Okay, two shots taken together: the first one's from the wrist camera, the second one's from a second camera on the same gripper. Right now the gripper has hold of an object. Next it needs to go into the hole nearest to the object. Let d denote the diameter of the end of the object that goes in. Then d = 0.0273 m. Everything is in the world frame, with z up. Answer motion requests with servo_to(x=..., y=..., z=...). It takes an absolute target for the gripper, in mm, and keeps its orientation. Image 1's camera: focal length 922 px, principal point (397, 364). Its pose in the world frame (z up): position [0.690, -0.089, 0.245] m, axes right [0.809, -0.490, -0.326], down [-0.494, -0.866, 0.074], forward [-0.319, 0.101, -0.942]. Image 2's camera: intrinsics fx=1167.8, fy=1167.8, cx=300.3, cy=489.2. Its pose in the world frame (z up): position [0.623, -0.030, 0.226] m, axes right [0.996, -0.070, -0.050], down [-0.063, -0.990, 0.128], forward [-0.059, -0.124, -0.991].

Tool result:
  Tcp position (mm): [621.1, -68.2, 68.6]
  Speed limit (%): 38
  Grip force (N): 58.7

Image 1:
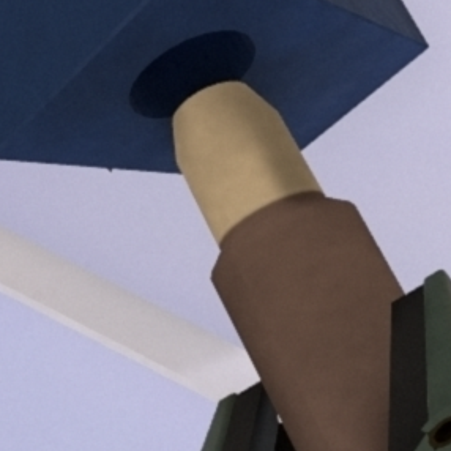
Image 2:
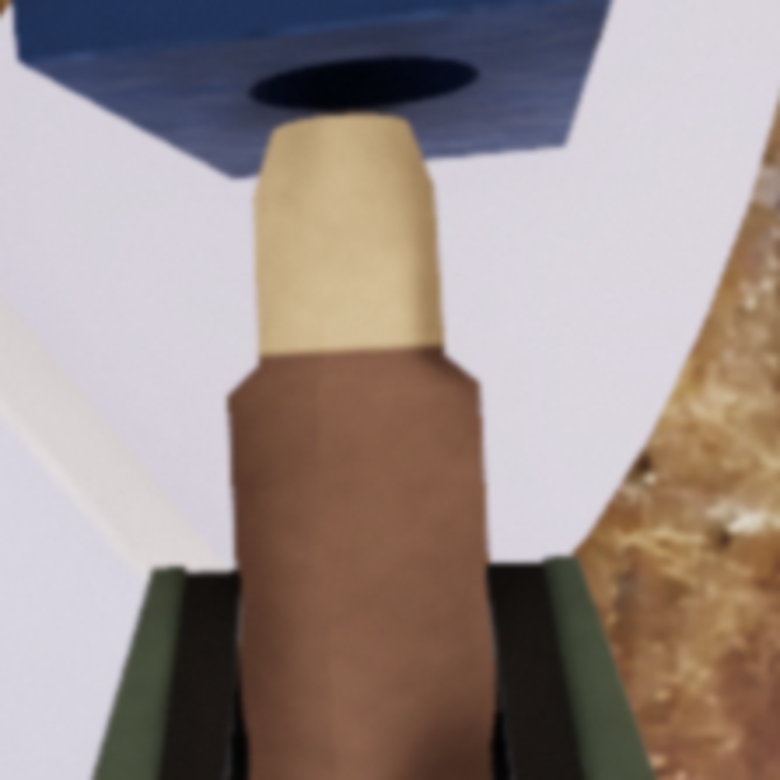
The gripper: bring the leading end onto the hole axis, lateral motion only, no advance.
servo_to(x=624.3, y=-68.2, z=77.2)

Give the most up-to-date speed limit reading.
38%
